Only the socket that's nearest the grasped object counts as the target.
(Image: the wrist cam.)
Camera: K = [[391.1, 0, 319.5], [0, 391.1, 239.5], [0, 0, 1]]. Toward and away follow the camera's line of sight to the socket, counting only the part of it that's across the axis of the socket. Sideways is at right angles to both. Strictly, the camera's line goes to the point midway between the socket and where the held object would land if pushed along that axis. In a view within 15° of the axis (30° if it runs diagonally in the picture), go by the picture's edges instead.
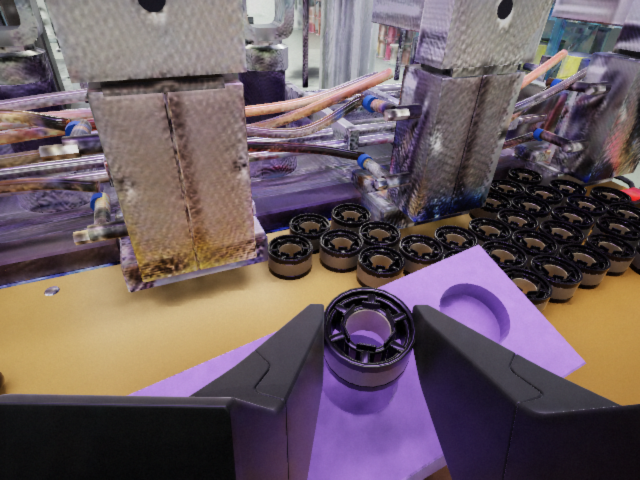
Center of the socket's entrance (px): (358, 372)
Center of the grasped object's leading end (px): (365, 349)
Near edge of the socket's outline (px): (341, 410)
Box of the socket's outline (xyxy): [318, 334, 398, 415]
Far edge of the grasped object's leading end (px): (380, 317)
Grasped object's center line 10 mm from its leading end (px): (367, 331)
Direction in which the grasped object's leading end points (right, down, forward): [0.01, 0.71, 0.71]
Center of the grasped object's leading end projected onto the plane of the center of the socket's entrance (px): (355, 370)
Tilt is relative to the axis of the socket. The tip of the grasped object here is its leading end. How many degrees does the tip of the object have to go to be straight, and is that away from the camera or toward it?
4°, away from the camera
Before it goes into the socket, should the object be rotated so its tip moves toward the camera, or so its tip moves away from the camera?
It should be rotated so its tip moves away from the camera.
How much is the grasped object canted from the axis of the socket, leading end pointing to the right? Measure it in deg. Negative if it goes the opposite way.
8
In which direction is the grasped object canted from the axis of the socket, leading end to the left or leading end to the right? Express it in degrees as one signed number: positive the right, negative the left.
8
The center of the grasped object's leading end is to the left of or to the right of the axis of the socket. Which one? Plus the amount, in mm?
1 mm left
